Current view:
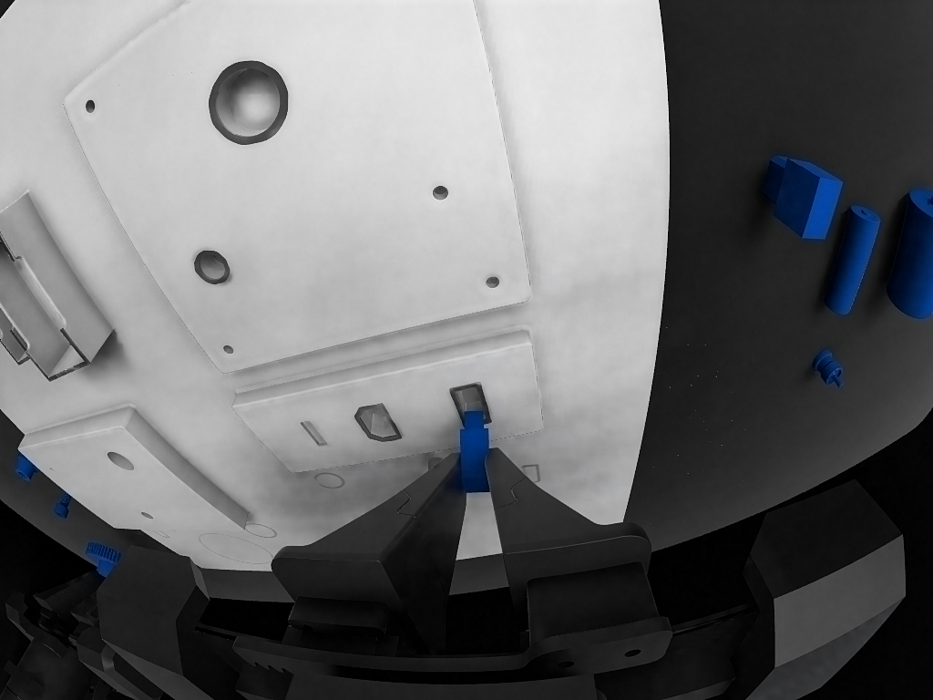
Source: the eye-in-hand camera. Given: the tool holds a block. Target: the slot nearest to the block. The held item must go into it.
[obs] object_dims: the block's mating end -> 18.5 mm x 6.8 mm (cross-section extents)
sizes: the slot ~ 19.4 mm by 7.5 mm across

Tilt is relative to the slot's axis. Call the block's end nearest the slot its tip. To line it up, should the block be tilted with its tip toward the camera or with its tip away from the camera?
Tilt it 4° with its tip toward the camera.
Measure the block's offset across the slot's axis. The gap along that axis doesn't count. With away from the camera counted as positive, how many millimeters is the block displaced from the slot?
9.6 mm
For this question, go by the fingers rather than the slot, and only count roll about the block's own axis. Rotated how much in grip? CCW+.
-8°
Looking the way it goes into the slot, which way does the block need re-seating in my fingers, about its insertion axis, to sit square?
Counterclockwise
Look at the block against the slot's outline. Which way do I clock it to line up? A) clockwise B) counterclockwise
B
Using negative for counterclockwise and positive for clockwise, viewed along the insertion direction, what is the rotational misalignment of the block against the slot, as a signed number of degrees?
+10°
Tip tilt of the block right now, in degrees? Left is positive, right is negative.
-4°
